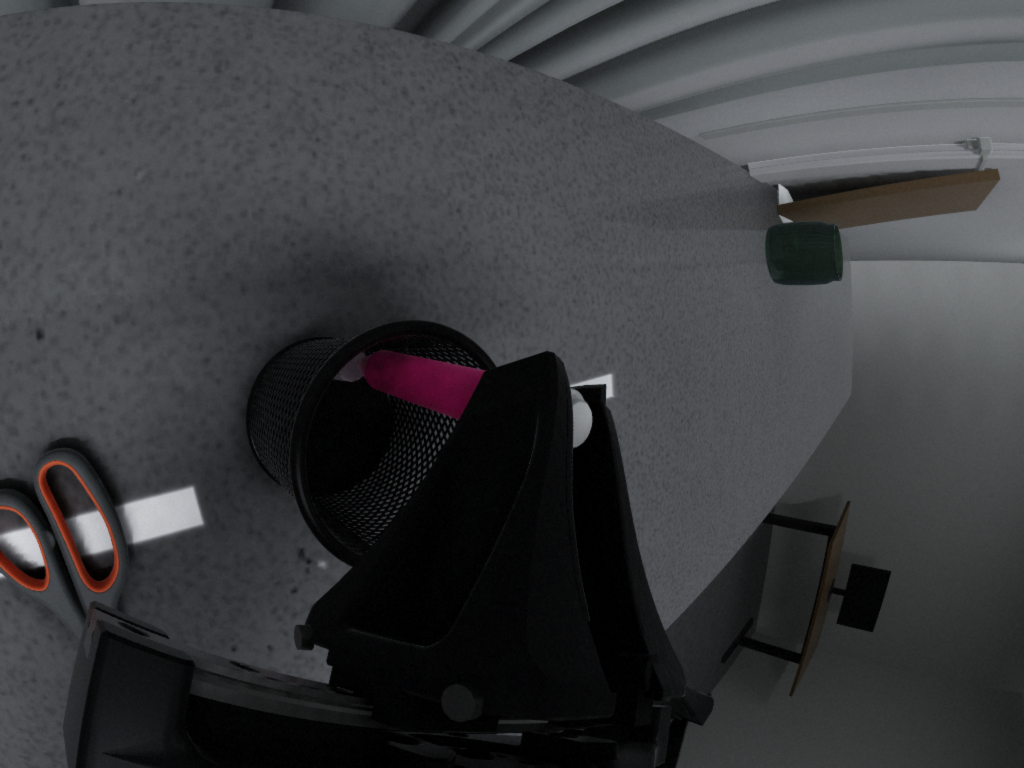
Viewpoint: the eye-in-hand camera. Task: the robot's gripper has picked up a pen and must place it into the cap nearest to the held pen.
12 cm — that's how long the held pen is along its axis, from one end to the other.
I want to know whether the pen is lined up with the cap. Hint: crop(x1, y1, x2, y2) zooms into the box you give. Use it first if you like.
crop(310, 300, 410, 400)
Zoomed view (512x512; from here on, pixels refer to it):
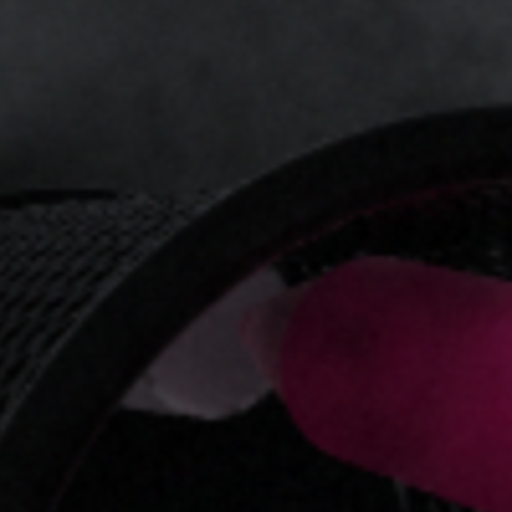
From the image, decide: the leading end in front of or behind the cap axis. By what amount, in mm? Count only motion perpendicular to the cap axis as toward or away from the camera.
2 mm in front
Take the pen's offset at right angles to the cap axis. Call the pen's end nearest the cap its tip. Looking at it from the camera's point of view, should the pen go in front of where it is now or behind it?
behind
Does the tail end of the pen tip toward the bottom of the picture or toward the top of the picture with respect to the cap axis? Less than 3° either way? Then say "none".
down
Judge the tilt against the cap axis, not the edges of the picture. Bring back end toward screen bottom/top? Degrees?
Toward screen top, 5°
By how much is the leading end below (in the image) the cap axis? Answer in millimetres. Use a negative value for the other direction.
0
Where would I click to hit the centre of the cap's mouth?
x=212, y=327
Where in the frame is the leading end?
x=252, y=325
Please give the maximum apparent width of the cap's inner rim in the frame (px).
164
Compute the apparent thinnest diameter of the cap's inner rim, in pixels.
147
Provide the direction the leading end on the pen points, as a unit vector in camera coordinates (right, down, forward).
[-0.66, -0.15, 0.73]
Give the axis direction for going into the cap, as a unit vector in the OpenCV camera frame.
[-0.67, -0.07, 0.74]
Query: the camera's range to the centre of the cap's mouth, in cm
21.8 cm
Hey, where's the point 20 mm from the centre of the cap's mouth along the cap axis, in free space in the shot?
x=308, y=336
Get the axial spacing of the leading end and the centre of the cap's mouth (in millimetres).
13
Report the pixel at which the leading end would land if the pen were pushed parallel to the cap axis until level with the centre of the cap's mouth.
x=192, y=320
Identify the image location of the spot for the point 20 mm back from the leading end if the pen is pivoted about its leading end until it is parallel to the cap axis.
x=359, y=334
